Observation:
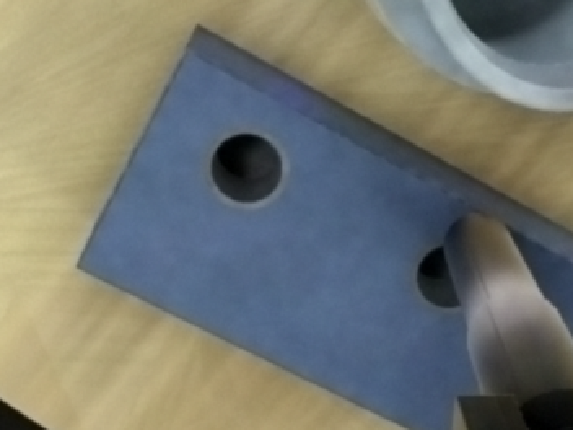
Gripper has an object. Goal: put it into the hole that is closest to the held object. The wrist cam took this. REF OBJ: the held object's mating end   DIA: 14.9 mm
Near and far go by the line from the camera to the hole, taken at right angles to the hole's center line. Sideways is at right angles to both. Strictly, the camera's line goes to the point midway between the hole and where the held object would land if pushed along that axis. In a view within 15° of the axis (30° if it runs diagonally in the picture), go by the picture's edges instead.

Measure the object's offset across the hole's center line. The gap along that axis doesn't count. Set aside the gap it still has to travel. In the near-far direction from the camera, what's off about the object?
It's too near the camera.
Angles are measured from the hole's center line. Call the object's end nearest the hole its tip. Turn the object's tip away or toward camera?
toward
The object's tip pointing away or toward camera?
away
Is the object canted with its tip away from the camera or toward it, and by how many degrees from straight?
Tip away from the camera, 5.2°
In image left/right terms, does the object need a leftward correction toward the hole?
Yes
